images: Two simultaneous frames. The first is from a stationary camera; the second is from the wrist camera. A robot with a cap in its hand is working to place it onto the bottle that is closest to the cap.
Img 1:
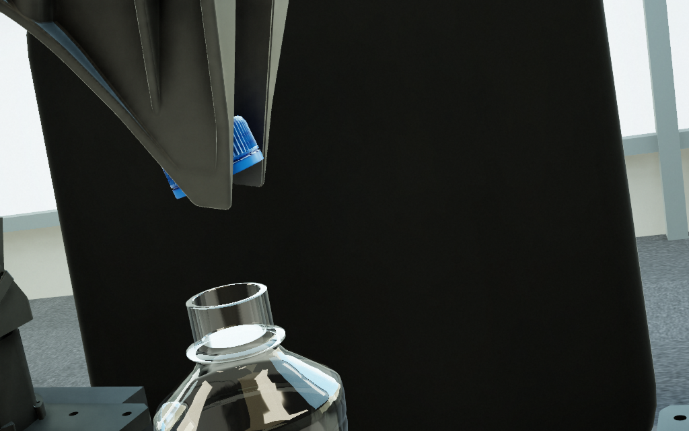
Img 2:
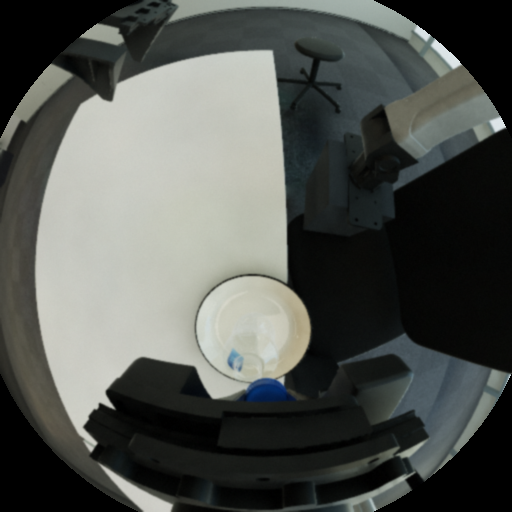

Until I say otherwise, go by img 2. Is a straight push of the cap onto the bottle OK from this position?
Not yet. Tilt the cap's back end 15.4° further from the camera, pivoting on its leading end. Move the cap 17 mm to the left and 2 mm further from the camera. Then push it straight on.
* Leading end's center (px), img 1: [220, 178]
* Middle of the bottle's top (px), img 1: [226, 294]
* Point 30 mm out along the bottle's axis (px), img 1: [208, 205]
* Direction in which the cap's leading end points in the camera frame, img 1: [0.41, 0.90, 0.13]
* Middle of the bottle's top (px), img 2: [247, 374]
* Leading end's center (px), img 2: [266, 396]
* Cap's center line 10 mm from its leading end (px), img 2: [266, 400]
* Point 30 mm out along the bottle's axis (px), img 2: [244, 393]
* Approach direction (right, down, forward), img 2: [0.04, 0.06, 1.00]
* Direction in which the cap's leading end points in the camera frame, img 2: [0.04, 0.33, 0.94]
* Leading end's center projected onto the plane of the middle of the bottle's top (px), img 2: [265, 374]
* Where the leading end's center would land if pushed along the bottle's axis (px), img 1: [240, 278]
